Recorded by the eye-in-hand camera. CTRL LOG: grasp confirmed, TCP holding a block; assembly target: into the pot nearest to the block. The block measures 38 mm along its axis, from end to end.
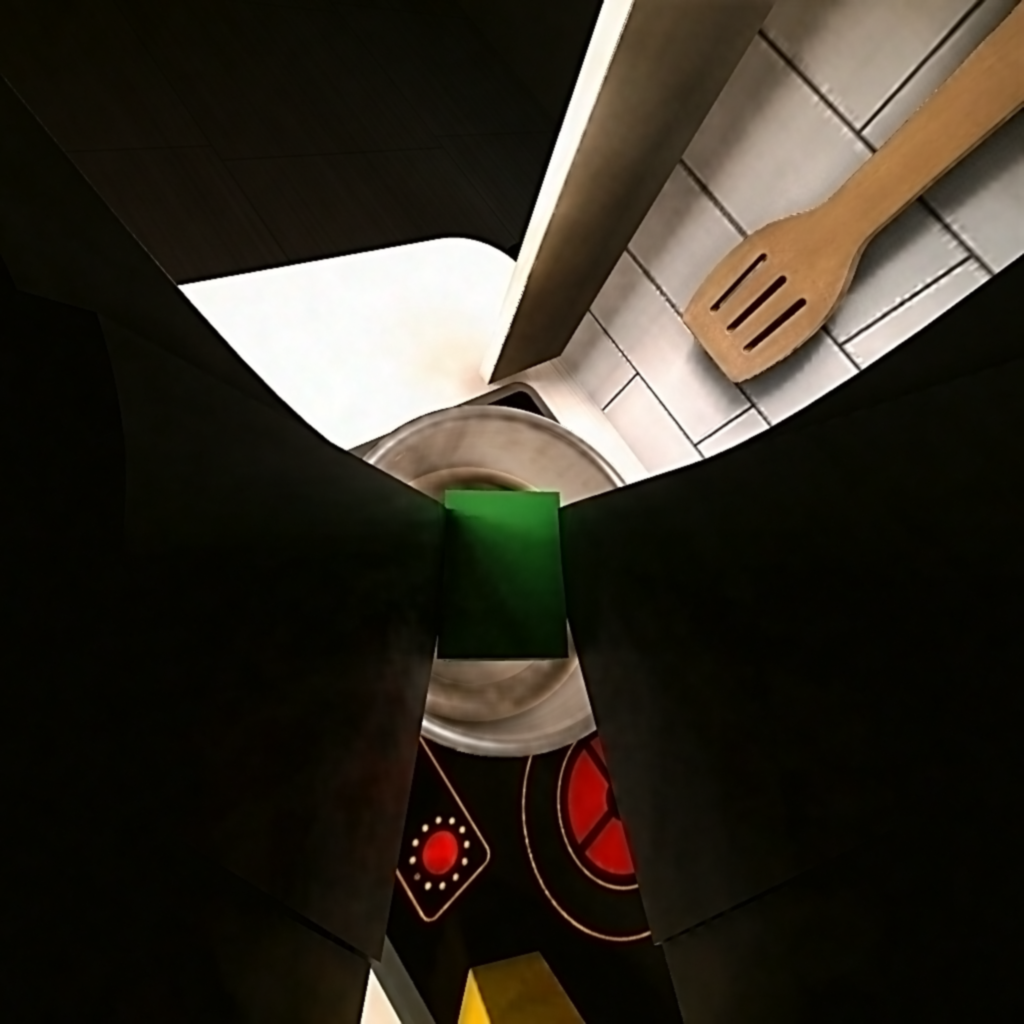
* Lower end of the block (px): (496, 597)
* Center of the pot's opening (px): (515, 553)
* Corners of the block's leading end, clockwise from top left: (455, 538), (538, 539), (542, 660), (450, 661)
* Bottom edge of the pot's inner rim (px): (516, 745)
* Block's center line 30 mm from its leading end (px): (501, 576)
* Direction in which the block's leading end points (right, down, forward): [-0.07, 0.35, 0.93]
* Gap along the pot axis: 10.1 mm
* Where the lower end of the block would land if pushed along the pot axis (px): (487, 602)
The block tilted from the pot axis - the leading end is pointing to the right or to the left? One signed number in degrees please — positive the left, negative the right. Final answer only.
-15
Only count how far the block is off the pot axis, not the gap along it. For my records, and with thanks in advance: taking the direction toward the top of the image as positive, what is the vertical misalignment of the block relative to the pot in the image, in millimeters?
-17.1 mm
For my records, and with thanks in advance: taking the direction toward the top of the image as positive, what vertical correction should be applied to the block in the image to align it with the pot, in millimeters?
+17.1 mm
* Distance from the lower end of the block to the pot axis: 19.6 mm
